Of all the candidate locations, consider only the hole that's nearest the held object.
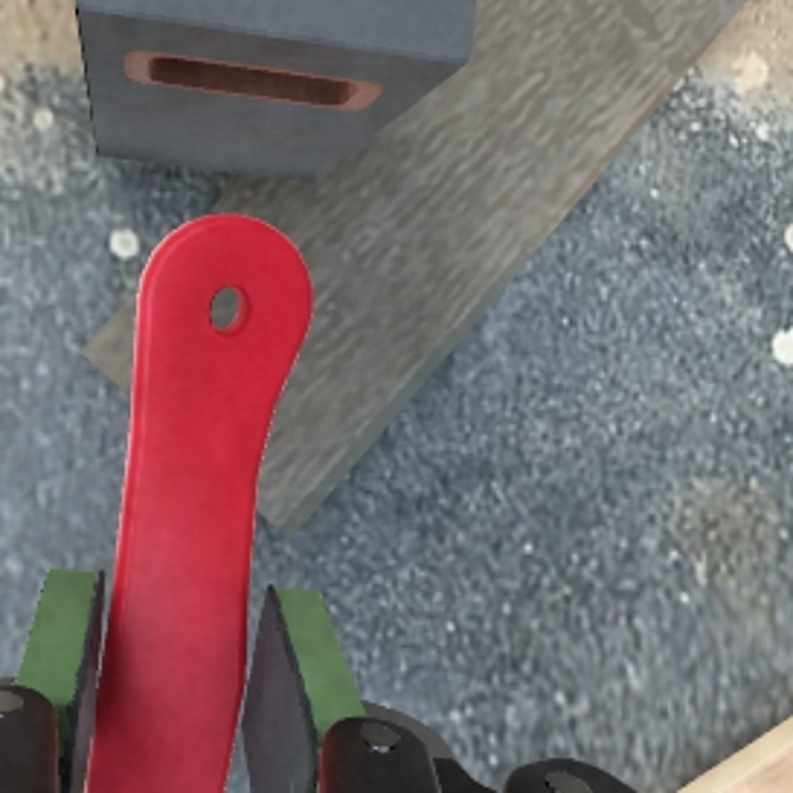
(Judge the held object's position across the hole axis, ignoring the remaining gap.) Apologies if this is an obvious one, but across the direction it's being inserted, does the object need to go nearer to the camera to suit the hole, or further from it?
further
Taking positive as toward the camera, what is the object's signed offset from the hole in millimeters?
+3 mm
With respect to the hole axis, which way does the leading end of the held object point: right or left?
Right
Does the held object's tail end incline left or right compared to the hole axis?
Left
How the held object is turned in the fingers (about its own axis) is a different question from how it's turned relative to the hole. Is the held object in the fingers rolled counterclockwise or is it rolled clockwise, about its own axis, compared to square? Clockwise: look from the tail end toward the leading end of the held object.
Clockwise
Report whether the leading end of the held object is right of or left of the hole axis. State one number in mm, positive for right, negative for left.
0
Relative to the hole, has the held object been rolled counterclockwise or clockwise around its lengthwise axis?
Clockwise
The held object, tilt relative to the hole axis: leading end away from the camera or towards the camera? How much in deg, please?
Towards, 6 degrees
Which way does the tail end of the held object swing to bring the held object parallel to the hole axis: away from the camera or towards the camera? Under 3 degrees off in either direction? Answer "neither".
Towards
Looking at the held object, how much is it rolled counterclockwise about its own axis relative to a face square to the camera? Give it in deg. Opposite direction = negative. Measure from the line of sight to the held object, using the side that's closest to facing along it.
-11
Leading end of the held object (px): [238, 214]
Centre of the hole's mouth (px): [251, 82]
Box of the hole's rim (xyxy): [146, 54, 364, 107]
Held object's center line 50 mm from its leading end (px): [193, 543]
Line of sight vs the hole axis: 74 degrees
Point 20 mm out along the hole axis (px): [237, 212]
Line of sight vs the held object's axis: 88 degrees
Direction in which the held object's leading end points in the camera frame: [0.14, -0.99, -0.06]
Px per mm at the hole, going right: 6.6
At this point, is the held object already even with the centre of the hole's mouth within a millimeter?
No
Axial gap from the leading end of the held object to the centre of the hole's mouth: 21 mm
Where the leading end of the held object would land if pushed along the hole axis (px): [253, 77]
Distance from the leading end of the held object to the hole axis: 3 mm
